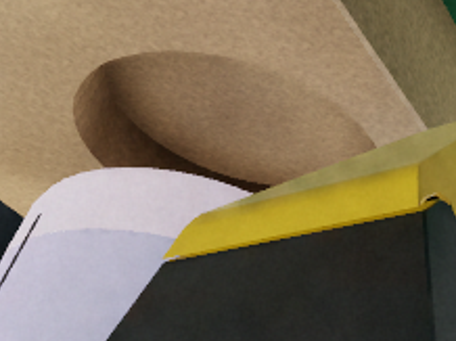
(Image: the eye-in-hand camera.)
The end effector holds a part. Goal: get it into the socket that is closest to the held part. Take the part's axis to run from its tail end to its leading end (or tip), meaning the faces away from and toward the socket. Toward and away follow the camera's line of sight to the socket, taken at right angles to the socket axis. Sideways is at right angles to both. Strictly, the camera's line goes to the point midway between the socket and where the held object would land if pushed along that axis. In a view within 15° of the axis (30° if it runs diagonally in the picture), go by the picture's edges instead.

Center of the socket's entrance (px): (231, 154)
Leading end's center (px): (189, 249)
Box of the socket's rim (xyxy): [72, 51, 384, 234]
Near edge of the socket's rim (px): (267, 68)
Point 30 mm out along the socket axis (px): (178, 284)
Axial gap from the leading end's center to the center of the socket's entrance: 17.9 mm
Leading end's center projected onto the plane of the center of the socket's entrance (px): (219, 177)

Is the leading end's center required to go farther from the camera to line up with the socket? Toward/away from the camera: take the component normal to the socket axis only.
No

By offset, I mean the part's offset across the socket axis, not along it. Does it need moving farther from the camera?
No.

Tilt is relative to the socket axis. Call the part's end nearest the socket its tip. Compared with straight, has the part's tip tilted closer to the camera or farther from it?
Farther from the camera.
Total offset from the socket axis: 11.2 mm
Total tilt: 2°
